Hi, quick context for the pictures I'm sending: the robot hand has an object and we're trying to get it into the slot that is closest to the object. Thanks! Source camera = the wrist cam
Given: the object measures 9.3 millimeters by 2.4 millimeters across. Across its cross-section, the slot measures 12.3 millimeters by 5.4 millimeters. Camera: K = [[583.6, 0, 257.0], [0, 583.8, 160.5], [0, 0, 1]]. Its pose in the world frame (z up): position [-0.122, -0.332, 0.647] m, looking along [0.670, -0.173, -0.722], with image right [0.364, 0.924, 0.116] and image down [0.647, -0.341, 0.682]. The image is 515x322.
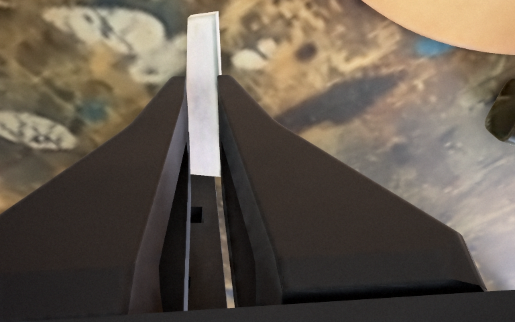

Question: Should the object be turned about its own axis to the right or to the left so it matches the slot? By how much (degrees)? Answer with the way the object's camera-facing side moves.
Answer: right, 19°

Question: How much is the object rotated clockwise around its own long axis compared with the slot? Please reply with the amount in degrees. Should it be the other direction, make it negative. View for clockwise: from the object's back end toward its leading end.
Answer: 19

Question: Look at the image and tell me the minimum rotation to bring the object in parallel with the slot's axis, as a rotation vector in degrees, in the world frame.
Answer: [6, 12, -4]

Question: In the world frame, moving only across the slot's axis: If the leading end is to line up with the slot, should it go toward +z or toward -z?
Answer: -z

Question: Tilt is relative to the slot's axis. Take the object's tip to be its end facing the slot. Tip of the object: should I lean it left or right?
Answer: Left.

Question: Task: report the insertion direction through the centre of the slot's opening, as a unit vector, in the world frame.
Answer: [0.88, -0.48, 0.00]

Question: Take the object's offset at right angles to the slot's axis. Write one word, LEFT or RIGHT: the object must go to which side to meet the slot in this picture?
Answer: LEFT

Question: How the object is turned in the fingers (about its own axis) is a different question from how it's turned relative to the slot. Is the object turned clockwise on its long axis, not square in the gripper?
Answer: yes

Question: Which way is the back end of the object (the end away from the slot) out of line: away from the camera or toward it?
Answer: Away from the camera

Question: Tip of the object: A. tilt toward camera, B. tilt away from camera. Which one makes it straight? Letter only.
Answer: B

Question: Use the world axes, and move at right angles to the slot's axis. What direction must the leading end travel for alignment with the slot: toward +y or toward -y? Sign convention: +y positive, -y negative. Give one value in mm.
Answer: -5.1
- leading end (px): (205, 173)
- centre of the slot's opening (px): (178, 214)
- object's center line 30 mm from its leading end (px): (203, 48)
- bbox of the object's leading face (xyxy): [184, 168, 226, 178]
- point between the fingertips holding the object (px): (202, 101)
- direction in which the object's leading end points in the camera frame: [-0.03, 0.87, 0.50]
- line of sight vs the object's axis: 59°
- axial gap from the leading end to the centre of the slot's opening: 15.1 mm
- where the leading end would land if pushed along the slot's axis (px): (201, 216)
